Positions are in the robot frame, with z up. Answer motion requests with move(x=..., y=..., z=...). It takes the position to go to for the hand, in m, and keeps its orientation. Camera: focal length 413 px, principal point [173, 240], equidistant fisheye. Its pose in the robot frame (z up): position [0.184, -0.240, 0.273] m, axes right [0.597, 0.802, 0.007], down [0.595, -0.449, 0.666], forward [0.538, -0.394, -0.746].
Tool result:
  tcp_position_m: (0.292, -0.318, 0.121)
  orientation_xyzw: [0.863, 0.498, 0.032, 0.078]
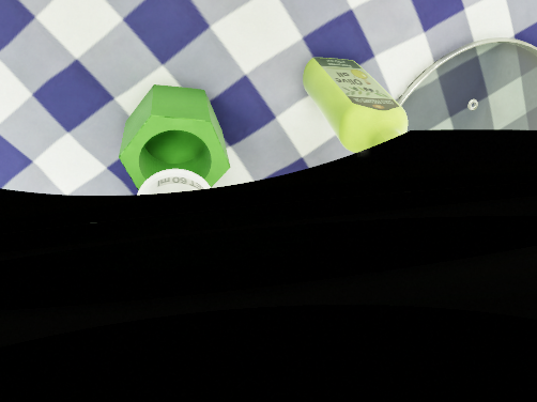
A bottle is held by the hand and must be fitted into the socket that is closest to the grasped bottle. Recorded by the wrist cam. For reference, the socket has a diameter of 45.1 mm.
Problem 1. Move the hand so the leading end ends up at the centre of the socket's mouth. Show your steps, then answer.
Now at (0.292, -0.318, 0.121)
Move by (-0.004, 0.003, -0.039)
x: 0.292 - 0.004 = 0.288
y: -0.318 + 0.003 = -0.315
z: 0.121 - 0.039 = 0.082
Final answer: move(x=0.288, y=-0.315, z=0.082)
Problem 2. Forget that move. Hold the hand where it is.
move(x=0.292, y=-0.318, z=0.121)
